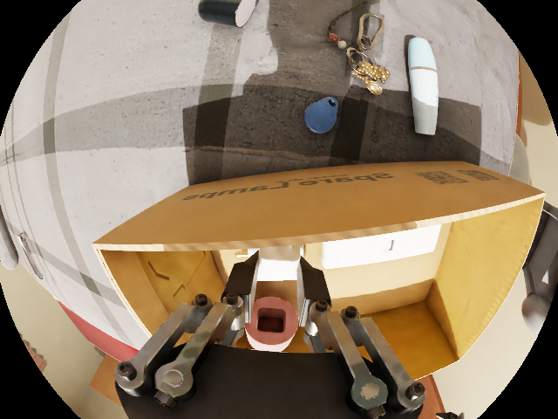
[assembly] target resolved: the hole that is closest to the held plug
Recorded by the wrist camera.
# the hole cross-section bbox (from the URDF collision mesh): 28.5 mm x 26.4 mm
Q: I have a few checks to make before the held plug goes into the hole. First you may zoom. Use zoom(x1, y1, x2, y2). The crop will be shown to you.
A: zoom(170, 190, 340, 360)
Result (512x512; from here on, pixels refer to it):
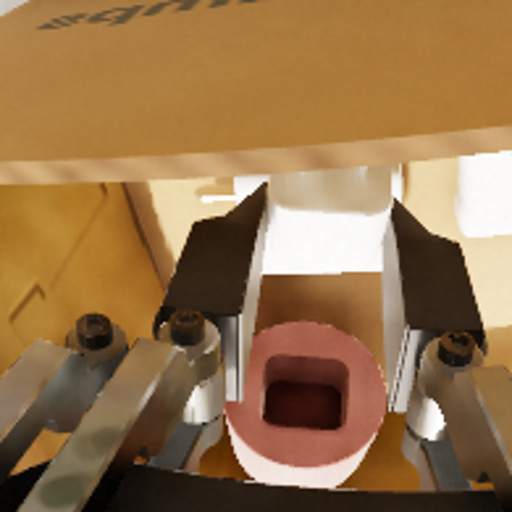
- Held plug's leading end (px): (325, 225)
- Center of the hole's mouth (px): (305, 391)
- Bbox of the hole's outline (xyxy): [257, 352, 349, 431]
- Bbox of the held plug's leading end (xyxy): [271, 183, 376, 270]
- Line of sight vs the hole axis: 20°
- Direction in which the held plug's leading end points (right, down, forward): [-0.05, 0.70, 0.72]
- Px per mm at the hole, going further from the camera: 2.7

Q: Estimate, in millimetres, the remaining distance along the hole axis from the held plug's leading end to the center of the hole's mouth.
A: Can't tell exactly from this far: about 57 to 79 mm. A closer look would help.
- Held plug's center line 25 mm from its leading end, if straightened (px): (333, 160)
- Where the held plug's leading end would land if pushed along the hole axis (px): (311, 340)

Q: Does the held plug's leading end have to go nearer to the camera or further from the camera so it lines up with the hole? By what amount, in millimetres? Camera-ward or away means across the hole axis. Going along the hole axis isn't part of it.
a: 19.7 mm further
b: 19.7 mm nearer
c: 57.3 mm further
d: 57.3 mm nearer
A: b

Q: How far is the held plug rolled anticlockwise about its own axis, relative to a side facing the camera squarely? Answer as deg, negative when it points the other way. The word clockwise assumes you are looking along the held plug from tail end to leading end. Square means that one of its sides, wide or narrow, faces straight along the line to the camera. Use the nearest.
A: 2

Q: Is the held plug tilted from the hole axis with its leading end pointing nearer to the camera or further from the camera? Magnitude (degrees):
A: Further, 7°

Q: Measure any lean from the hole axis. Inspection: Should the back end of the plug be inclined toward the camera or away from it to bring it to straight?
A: The back end should be inclined 7° away from the camera.

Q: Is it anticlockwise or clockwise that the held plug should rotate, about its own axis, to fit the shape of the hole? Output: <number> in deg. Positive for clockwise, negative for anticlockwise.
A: 1
